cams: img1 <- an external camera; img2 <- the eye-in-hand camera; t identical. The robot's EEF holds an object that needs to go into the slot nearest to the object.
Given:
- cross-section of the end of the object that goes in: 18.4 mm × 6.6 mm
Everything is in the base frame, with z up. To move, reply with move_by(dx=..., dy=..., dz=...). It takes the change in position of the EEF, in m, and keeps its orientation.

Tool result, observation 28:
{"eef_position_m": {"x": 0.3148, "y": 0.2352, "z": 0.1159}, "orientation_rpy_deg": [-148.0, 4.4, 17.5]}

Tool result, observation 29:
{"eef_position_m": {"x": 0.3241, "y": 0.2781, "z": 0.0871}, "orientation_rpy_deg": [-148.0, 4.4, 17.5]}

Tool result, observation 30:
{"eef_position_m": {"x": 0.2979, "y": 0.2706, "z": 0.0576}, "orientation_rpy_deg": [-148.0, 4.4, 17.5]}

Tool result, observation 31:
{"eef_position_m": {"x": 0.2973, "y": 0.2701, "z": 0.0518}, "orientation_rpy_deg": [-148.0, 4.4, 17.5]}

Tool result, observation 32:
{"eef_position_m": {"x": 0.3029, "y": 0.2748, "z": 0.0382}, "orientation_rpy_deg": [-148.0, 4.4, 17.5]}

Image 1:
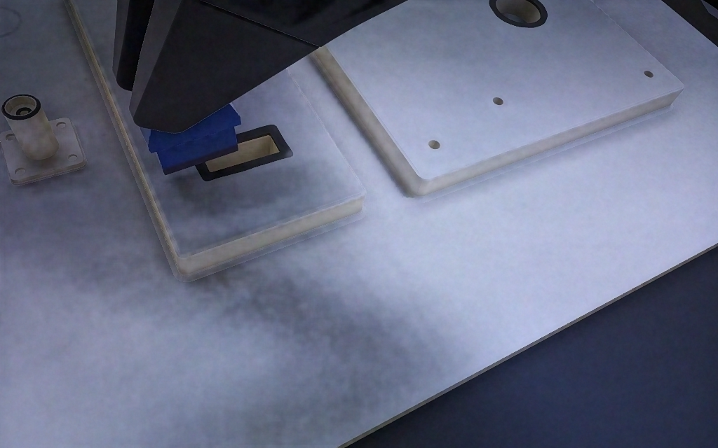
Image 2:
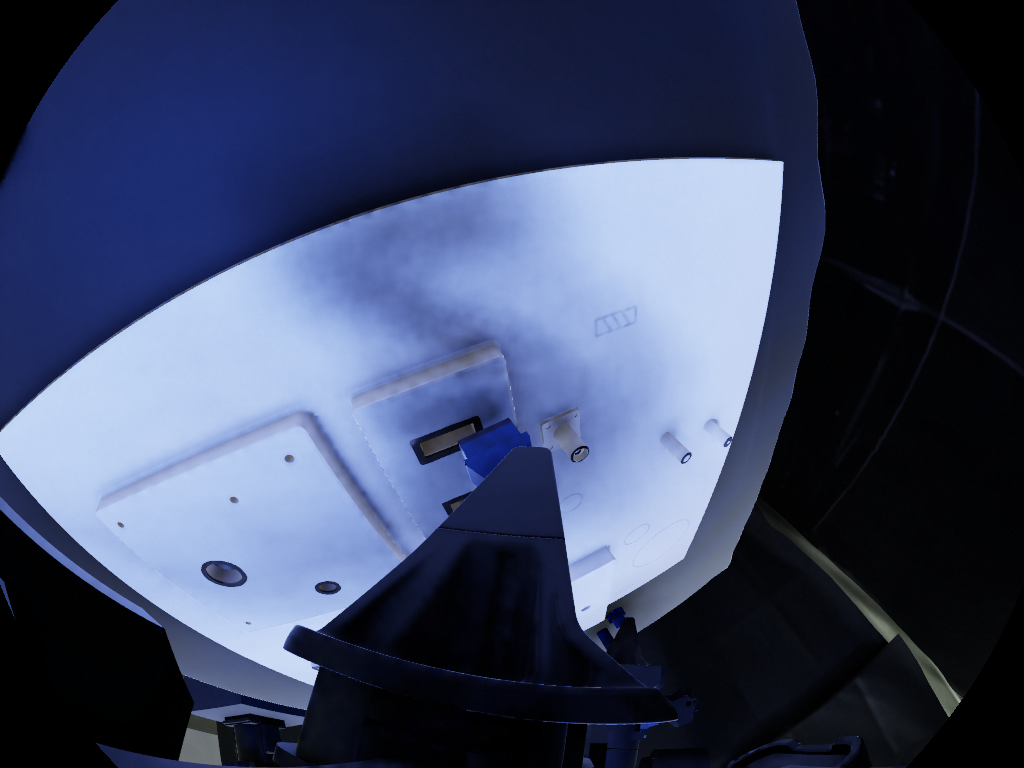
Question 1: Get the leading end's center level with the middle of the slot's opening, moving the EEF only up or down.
move_by(dx=0.0000, dy=0.0000, dz=-0.0057)
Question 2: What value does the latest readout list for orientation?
[-148.0, 4.4, 17.5]
